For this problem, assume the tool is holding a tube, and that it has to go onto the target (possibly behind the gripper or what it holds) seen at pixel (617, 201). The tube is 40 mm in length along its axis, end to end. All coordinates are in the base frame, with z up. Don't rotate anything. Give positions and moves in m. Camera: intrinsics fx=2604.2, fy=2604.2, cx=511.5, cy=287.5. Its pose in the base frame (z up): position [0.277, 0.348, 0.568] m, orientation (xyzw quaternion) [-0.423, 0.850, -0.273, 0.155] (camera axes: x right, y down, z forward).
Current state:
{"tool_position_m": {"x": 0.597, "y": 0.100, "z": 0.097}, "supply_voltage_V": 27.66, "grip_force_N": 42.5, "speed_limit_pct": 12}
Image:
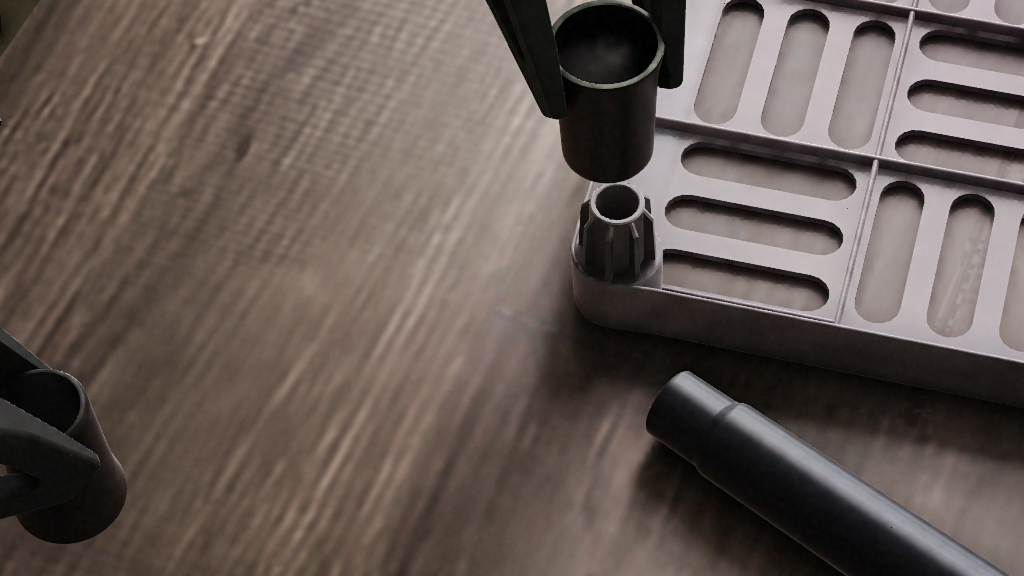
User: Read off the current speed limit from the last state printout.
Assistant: 12%
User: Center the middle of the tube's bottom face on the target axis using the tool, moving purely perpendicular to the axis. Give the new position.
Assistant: {"x": 0.602, "y": 0.093, "z": 0.097}
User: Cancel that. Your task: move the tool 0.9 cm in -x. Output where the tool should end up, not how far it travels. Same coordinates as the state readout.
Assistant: {"x": 0.588, "y": 0.100, "z": 0.097}
